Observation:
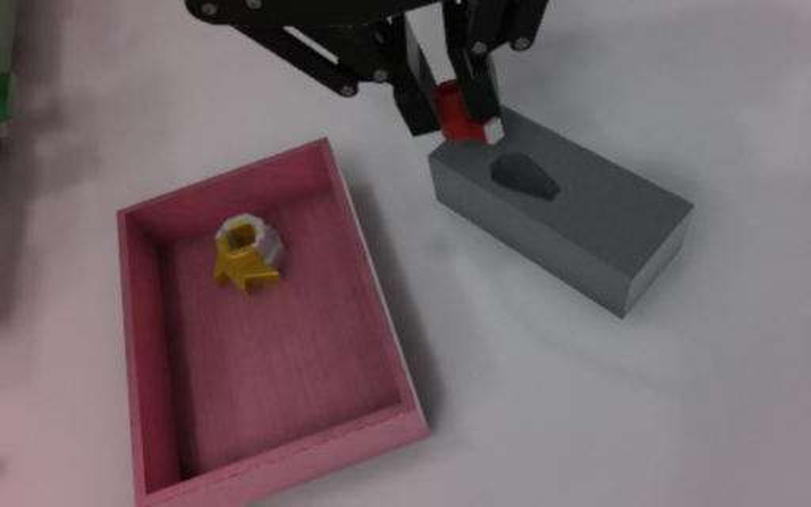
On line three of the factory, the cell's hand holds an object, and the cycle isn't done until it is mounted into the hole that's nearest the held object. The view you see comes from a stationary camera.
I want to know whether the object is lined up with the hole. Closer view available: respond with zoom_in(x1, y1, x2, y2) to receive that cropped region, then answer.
zoom_in(350, 30, 610, 290)
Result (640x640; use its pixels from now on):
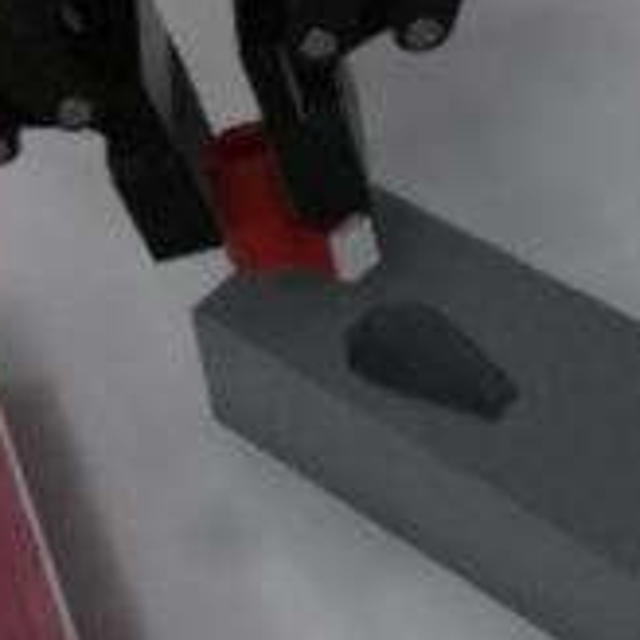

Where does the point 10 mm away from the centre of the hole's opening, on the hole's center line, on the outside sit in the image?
[430, 308]

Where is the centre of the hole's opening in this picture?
[432, 362]

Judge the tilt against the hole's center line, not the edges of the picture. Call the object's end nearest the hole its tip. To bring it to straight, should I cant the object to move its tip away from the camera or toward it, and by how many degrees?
Tip away from the camera, 16°

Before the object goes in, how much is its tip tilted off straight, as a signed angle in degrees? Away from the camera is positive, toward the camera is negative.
-16°

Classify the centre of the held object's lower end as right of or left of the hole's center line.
Left

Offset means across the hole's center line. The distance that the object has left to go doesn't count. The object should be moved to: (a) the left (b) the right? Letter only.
b

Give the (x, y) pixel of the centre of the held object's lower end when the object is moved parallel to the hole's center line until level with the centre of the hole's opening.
[309, 301]

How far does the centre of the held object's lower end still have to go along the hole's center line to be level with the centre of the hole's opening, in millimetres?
9.1 mm

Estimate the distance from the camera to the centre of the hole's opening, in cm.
20.2 cm

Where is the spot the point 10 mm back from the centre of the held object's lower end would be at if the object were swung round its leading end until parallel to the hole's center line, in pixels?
[296, 195]

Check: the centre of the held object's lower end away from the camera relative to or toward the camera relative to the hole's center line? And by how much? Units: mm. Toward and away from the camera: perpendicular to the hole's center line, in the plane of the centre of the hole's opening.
11.6 mm away

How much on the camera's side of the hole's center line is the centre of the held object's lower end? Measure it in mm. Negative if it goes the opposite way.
-11.6

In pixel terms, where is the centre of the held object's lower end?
[303, 253]

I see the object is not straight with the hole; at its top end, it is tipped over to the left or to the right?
It is tipped to the left.

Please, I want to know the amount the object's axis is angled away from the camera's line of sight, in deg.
60

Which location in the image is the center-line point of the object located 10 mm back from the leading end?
[282, 182]
